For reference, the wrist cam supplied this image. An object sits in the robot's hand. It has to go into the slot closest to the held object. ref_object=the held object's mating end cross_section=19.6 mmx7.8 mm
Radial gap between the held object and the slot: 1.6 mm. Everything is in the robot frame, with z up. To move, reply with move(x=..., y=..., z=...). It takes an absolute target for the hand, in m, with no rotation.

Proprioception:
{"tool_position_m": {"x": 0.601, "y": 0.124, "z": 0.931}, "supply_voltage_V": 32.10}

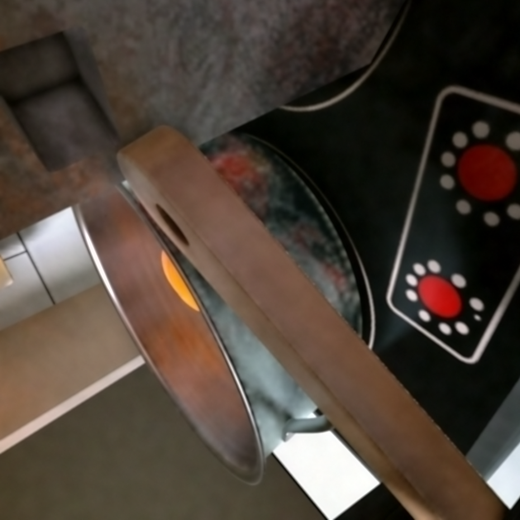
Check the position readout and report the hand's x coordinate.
0.601
